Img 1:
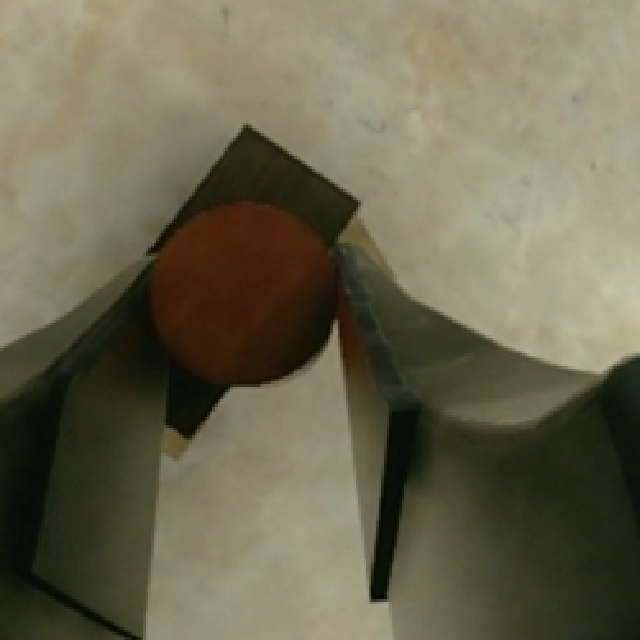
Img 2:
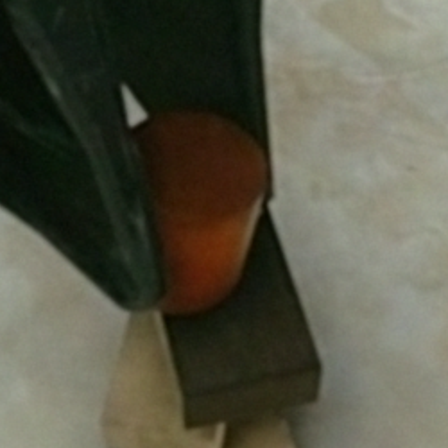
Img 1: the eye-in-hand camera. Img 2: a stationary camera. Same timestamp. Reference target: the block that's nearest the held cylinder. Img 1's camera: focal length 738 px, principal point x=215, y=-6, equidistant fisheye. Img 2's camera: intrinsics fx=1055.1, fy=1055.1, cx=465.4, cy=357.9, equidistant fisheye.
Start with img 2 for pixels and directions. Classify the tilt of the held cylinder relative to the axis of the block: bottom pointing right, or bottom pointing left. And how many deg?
9° left
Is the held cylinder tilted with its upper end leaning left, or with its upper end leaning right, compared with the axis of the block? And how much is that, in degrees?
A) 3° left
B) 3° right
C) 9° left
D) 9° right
D
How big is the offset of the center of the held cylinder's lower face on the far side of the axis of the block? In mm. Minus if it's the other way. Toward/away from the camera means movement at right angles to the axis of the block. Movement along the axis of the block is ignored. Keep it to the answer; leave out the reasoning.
-1
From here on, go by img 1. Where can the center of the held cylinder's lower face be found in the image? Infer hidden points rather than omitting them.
x=257, y=314
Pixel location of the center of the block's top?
x=218, y=279
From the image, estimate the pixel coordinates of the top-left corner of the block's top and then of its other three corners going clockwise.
x=246, y=120, x=365, y=202, x=188, y=442, x=66, y=350
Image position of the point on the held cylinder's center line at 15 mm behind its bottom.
x=250, y=304
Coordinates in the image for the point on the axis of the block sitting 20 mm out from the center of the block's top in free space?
x=218, y=273
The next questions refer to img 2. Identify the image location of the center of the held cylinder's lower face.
x=171, y=258
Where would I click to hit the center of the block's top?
x=219, y=265
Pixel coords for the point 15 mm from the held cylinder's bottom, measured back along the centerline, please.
x=181, y=211
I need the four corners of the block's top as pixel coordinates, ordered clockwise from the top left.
x=127, y=175, x=254, y=154, x=325, y=368, x=180, y=398
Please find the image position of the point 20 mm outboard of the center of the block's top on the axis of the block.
x=220, y=205
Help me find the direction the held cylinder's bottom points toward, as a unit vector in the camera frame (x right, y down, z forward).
[-0.34, 0.55, 0.76]
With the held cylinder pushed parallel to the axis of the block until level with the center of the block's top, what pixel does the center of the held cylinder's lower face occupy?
x=172, y=269
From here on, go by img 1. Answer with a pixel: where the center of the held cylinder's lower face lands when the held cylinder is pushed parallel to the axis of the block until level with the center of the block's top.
x=256, y=314
